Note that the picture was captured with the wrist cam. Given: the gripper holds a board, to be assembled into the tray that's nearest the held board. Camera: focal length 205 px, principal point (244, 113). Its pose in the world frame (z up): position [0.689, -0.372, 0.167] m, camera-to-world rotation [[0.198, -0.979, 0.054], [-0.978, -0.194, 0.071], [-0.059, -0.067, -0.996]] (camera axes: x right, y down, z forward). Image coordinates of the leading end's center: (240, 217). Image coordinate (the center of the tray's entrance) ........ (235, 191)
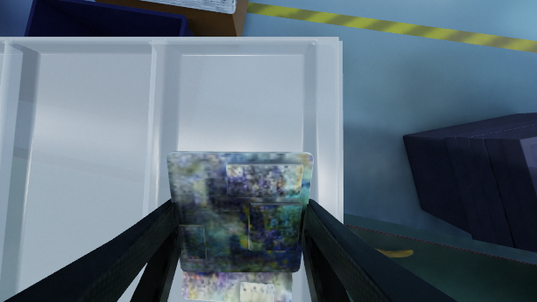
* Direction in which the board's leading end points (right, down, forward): [0.00, -0.32, 0.95]
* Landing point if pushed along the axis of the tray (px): (243, 200)
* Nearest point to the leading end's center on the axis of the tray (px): (230, 206)

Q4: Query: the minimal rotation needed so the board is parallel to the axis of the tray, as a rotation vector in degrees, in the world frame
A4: [-7, 21, 0]

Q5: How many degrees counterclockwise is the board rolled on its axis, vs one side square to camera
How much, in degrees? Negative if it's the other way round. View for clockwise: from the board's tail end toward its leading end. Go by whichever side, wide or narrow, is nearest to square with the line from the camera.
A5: 1

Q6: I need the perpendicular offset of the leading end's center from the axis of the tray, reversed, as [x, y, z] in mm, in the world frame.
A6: [3.9, 5.2, 0.0]

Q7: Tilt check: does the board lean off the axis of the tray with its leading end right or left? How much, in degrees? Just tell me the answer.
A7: Left, 8°

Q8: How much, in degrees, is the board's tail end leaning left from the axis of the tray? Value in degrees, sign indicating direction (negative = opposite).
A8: -8

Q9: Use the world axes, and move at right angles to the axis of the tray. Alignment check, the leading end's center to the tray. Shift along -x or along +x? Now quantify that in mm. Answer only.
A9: +x, 4 mm

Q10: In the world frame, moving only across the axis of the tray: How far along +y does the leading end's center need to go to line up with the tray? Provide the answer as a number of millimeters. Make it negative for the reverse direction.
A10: 5

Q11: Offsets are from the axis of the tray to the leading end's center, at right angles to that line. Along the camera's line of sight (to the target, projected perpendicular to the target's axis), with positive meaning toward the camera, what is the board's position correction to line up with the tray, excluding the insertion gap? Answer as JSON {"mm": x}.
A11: {"mm": 4}

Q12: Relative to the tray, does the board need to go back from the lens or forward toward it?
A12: Forward toward the lens, 4 mm.

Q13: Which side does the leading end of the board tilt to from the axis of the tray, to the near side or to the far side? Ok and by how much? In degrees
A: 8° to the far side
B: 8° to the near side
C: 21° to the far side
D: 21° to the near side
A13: D

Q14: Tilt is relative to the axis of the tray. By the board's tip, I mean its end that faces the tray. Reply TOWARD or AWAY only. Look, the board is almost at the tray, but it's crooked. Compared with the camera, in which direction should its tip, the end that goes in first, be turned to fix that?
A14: AWAY
